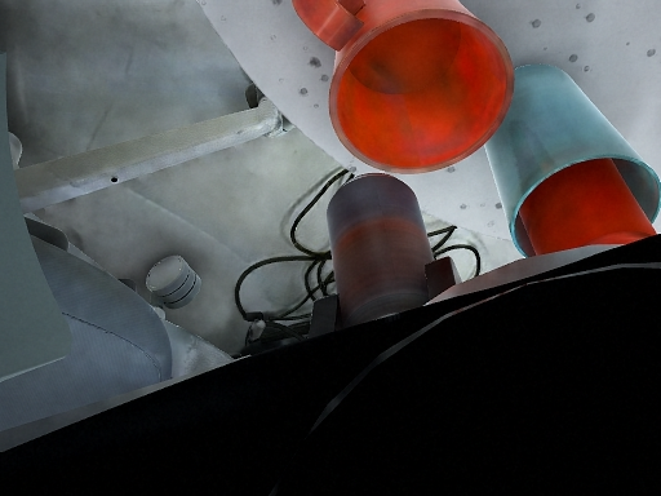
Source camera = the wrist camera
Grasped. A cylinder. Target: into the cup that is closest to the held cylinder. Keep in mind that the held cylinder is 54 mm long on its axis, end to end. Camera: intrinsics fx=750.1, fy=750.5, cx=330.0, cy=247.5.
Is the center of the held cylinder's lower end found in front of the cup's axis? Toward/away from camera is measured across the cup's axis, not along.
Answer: No
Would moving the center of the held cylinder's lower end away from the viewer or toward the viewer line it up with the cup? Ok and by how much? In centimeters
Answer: Toward, 1.12 cm
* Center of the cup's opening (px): (422, 99)
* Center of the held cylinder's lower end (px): (370, 204)
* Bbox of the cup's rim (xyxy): [337, 18, 506, 169]
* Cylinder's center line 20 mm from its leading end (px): (380, 250)
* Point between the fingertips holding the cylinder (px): (393, 301)
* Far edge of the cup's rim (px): (437, 165)
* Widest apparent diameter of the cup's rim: 174 px
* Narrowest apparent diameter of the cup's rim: 144 px
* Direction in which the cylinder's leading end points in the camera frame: [-0.09, -0.68, 0.73]
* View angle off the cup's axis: 34°
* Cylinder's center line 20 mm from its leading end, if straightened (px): (380, 249)
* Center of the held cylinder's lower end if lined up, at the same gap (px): (441, 153)
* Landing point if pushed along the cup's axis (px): (358, 149)
